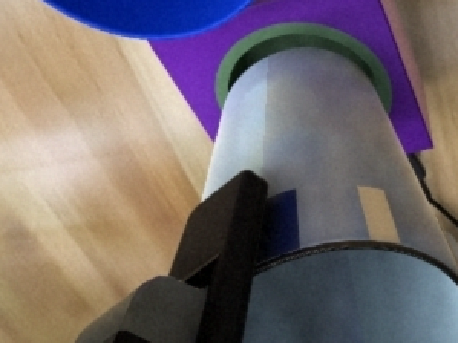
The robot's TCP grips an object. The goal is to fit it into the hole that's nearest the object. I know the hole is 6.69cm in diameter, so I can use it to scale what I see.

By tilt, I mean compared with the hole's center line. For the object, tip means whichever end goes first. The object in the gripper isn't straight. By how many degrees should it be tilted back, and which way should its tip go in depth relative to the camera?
12°, tip toward the camera

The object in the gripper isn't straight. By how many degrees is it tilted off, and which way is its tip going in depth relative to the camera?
12°, tip away from the camera

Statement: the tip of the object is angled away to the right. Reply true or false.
false

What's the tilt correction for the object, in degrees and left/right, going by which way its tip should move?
10° right
